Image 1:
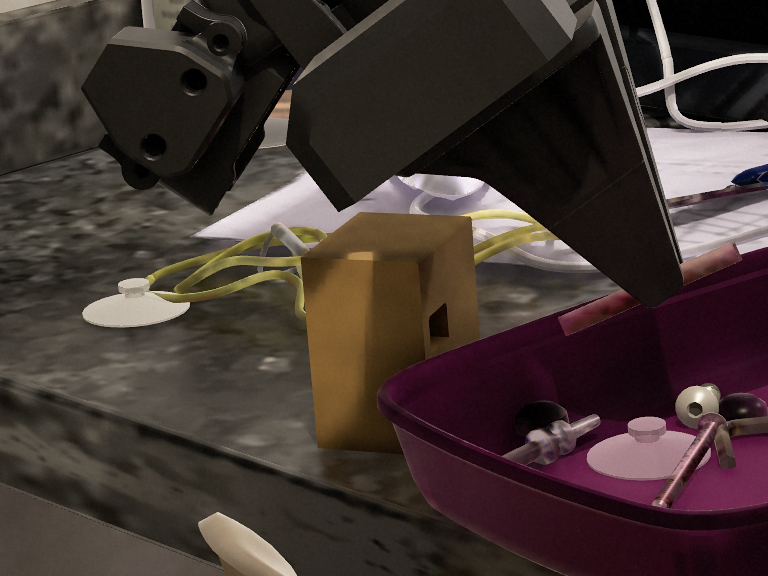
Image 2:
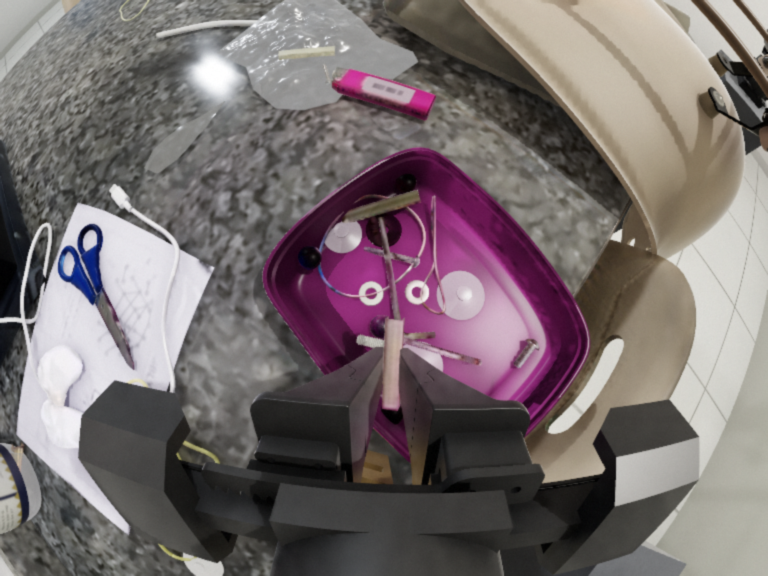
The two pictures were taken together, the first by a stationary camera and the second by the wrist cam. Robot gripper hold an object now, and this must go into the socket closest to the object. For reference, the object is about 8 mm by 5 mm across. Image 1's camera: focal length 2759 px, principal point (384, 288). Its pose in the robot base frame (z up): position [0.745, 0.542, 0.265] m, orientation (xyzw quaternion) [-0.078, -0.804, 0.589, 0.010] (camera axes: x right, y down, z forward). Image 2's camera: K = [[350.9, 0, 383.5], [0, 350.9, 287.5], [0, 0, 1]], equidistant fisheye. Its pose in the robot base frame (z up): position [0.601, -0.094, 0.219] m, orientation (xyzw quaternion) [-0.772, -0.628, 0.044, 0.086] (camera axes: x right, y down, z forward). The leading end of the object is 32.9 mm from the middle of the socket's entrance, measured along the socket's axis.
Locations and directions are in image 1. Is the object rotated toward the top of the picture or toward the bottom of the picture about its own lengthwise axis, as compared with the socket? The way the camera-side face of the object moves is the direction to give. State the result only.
up

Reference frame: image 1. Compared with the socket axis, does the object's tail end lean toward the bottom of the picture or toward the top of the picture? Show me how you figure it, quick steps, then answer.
Leading end at (564, 326)
30 mm back along its center line: (676, 277)
If it were straight, that would be at (682, 332)
The difference has a component of 54.9 px toward the top of the picture
At about 4.13 px/mm, that's 54.9 / 4.13 = 13.3 mm
Its tail end leans asin(13.3 / 30) = 26° that way, so its leading end points toward the bottom of the picture
Answer: up

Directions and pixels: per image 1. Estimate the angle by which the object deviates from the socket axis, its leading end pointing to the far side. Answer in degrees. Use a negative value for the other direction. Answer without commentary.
-8

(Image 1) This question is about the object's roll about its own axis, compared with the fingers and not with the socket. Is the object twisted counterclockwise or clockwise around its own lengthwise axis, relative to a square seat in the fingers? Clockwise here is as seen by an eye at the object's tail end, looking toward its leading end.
clockwise

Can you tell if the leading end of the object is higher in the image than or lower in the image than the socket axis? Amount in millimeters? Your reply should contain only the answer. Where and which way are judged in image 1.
higher, 2.1 mm

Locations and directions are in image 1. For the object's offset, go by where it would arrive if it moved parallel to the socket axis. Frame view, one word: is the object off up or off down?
up

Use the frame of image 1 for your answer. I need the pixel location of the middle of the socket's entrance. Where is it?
(438, 327)

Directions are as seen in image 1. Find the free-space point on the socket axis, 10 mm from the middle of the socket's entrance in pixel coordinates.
(476, 329)

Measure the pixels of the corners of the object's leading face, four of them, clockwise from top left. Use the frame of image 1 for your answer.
(557, 317), (562, 315), (570, 334), (565, 336)

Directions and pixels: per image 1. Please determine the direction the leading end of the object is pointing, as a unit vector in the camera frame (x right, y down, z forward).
[-0.89, 0.40, 0.22]

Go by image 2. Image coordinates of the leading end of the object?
(390, 407)

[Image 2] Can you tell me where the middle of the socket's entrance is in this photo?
(371, 466)

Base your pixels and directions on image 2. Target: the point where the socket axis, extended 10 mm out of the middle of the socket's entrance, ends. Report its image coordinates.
(377, 449)

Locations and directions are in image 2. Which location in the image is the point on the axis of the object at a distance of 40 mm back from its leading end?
(394, 331)

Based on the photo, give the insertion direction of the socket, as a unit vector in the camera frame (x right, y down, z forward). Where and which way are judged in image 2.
[-0.31, 0.93, -0.19]

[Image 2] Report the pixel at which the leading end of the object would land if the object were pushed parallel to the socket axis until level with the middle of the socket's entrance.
(370, 467)

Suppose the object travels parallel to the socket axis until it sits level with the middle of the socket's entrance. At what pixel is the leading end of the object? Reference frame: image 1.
(439, 319)
